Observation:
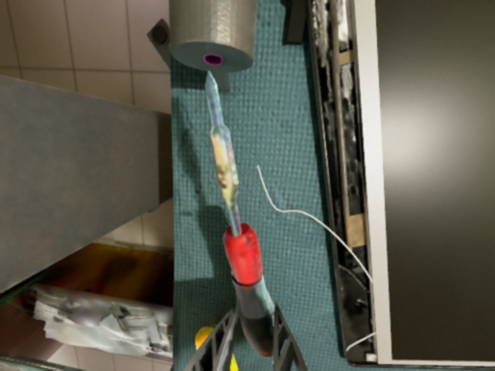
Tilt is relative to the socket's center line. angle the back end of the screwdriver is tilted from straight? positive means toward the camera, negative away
-6°
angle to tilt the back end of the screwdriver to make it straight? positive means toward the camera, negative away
+6°
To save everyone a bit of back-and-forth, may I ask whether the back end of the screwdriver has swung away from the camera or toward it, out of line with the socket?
Away
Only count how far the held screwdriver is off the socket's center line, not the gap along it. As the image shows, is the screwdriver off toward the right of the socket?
No
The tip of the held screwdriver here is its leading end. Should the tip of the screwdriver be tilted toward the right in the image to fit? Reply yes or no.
yes
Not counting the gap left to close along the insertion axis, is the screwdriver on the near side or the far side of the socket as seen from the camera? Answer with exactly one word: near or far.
near
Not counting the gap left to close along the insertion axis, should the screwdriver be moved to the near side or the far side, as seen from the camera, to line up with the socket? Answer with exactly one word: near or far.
far
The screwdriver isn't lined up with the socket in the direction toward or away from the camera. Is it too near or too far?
Too near
